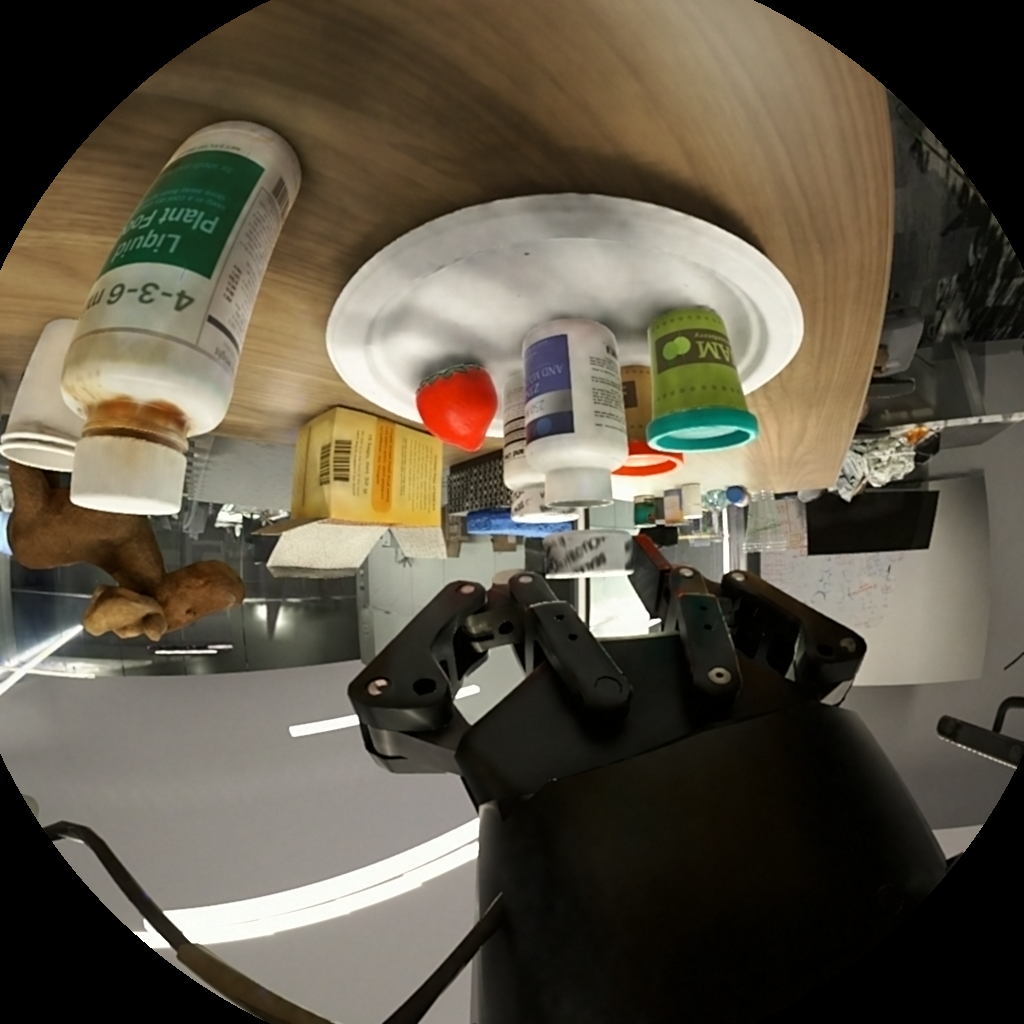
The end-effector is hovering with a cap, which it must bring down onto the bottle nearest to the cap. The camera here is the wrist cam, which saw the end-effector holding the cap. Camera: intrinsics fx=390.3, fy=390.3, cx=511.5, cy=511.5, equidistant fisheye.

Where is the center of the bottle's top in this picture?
(579, 504)
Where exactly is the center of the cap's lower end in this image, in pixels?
(587, 534)
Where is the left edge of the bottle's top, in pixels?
(544, 505)
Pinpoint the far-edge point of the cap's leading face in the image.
(586, 539)
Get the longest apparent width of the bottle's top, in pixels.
69 px
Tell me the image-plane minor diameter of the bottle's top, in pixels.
8 px
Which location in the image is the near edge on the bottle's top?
(578, 499)
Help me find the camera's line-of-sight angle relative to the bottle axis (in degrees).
84°
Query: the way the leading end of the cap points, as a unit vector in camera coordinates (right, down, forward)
[-0.02, -0.98, 0.18]
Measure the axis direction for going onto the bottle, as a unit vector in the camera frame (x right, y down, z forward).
[-0.01, -1.00, 0.10]
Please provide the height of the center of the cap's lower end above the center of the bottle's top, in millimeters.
13.7 mm
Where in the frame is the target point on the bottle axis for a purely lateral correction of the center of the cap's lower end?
(580, 535)
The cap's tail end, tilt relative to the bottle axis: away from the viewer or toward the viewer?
toward
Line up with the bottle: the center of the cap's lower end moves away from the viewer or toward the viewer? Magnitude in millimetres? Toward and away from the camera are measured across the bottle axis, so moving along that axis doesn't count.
Unclear from this view: probably between 9.0 mm toward and 8.0 mm away. I'd look again from closer, or from another side.
